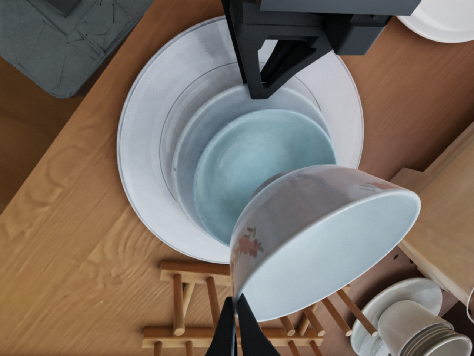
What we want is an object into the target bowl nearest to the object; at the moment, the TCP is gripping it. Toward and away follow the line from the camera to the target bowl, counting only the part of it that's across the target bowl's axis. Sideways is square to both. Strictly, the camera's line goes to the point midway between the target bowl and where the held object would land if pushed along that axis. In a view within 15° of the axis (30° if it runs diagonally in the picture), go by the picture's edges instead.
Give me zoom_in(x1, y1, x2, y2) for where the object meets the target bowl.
zoom_in(130, 60, 390, 320)
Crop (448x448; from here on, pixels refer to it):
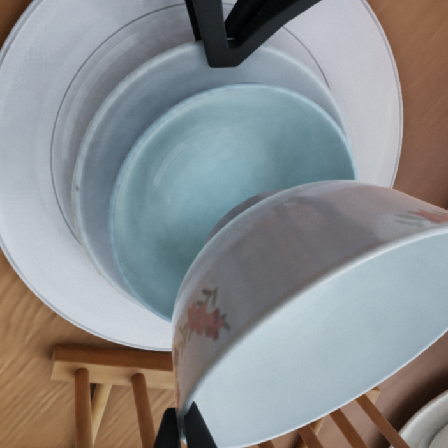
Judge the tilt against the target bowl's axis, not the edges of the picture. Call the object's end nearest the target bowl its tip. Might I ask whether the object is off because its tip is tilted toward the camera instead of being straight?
Yes
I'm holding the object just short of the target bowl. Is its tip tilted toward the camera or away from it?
Toward the camera.
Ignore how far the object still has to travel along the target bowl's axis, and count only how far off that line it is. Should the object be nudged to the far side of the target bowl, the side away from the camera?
No
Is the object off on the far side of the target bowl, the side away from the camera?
Yes
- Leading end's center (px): (257, 236)
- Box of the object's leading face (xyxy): [200, 187, 311, 278]
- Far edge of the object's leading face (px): (281, 257)
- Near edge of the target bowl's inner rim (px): (155, 128)
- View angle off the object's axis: 57°
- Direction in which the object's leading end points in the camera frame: [-0.37, -0.63, 0.68]
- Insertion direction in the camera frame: [-0.23, -0.34, 0.91]
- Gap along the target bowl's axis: 11.7 mm
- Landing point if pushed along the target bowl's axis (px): (247, 225)
